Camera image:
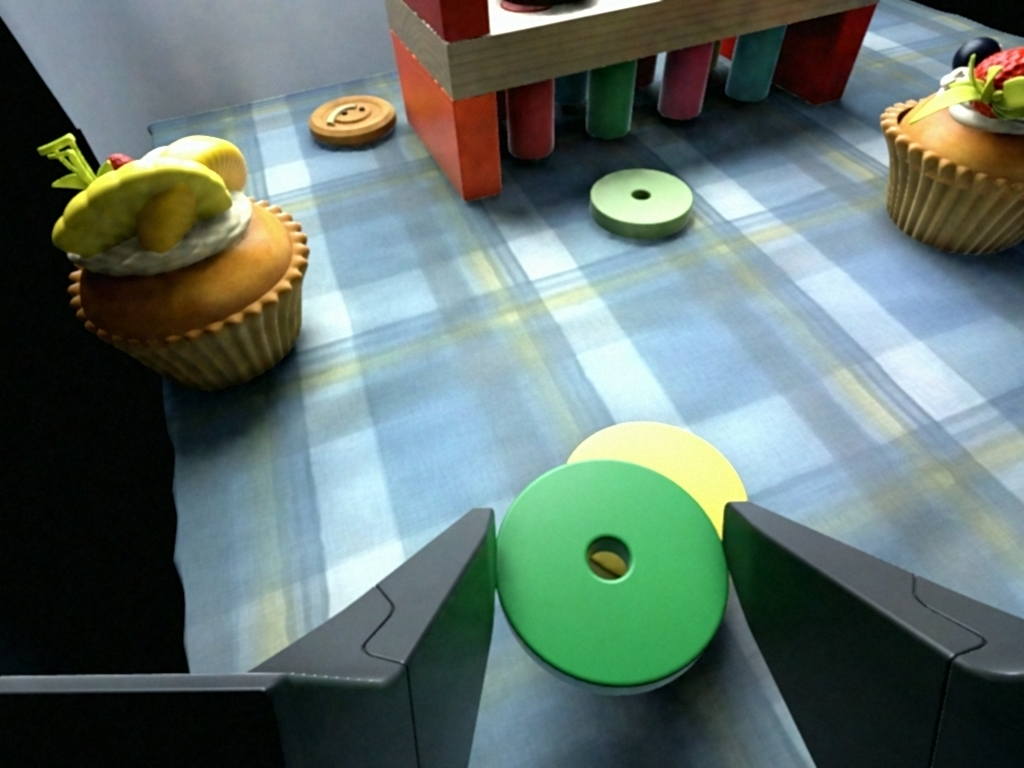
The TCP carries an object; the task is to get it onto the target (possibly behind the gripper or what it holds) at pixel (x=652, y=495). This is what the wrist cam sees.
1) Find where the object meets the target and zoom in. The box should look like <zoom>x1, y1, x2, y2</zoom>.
<zoom>290, 248, 810, 768</zoom>
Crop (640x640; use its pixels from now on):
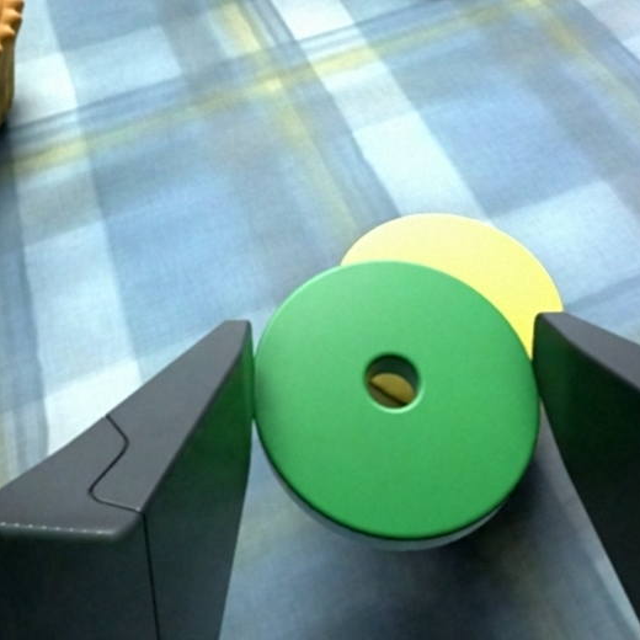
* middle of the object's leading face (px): [388, 399]
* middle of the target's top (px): [446, 305]
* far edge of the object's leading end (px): [418, 285]
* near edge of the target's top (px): [421, 412]
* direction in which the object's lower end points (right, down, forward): [0.06, 0.62, 0.79]
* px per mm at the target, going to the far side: 4.6
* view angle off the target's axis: 31°
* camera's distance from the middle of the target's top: 13.9 cm
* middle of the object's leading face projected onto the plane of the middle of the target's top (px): [384, 420]
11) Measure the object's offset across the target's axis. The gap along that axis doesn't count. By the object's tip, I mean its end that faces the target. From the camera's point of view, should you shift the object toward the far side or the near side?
The far side
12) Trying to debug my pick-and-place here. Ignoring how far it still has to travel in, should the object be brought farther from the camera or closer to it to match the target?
Farther
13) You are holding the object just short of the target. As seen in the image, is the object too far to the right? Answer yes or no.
No
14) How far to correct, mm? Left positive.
-5.6 mm
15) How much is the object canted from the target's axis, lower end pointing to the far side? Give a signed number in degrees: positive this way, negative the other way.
3
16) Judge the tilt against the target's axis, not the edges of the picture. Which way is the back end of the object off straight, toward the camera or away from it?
Toward the camera, by 3°.
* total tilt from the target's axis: 3°
